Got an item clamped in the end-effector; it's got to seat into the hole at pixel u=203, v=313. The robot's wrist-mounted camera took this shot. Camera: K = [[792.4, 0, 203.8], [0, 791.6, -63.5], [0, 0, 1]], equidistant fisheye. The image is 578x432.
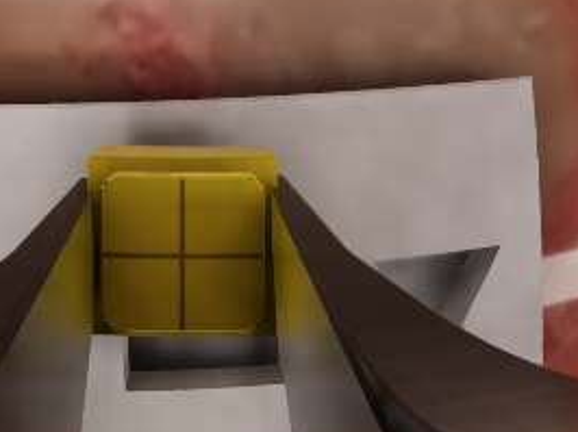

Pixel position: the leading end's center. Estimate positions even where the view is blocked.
(183, 227)
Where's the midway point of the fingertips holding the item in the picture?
(176, 191)
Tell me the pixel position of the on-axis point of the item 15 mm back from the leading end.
(182, 244)
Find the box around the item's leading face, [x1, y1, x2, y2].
[100, 145, 267, 305]
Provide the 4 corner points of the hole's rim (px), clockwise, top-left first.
(116, 237), (281, 230), (287, 383), (125, 391)
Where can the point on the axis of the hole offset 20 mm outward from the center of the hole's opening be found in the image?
(206, 338)
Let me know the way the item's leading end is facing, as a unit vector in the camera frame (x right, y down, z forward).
[-0.02, 0.17, 0.99]
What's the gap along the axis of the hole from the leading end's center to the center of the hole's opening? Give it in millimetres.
Unclear when looking along the axis: roughly 0 to 16 mm. A look from the side would settle it.
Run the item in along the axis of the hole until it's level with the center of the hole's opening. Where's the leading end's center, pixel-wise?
(183, 222)
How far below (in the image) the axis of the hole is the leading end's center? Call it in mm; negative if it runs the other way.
-19.2
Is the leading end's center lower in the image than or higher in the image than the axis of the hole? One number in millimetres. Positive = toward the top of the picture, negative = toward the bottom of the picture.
+19.2
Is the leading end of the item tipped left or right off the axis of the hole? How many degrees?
1.0 degrees right
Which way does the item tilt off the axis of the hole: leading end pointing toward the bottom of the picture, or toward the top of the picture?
Up
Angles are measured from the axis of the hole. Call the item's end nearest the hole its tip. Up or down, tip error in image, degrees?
Up 4.0°
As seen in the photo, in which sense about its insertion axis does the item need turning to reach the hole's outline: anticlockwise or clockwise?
anticlockwise
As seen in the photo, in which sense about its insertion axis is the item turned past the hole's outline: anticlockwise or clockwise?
clockwise
